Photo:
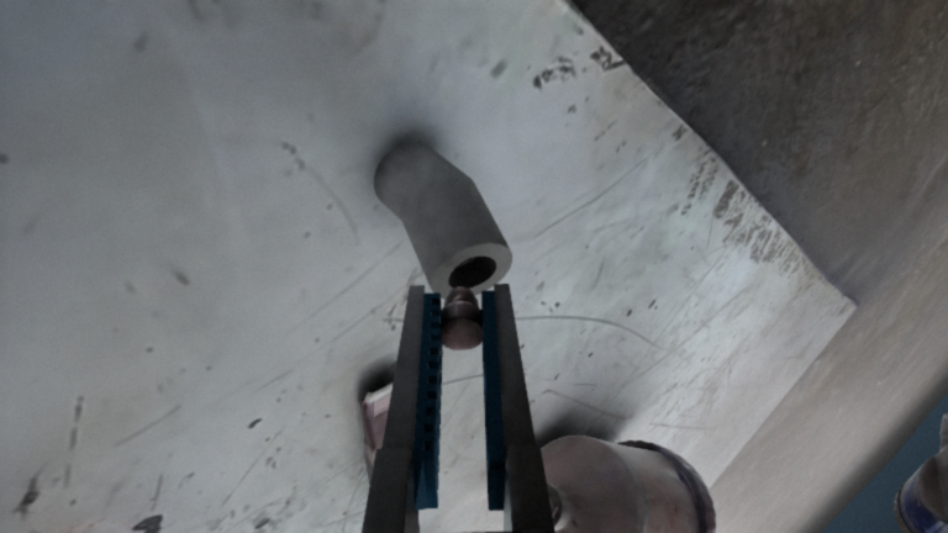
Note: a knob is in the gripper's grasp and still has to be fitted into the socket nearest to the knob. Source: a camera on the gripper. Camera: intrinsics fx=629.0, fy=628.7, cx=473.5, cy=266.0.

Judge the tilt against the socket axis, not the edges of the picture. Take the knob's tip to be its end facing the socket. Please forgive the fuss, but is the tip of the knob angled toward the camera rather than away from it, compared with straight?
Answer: No
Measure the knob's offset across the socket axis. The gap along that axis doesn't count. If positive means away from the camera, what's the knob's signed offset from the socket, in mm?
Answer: -10 mm
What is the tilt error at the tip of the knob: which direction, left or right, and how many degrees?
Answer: Right, 16°
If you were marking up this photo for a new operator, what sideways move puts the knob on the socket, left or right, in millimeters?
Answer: Right, 5 mm
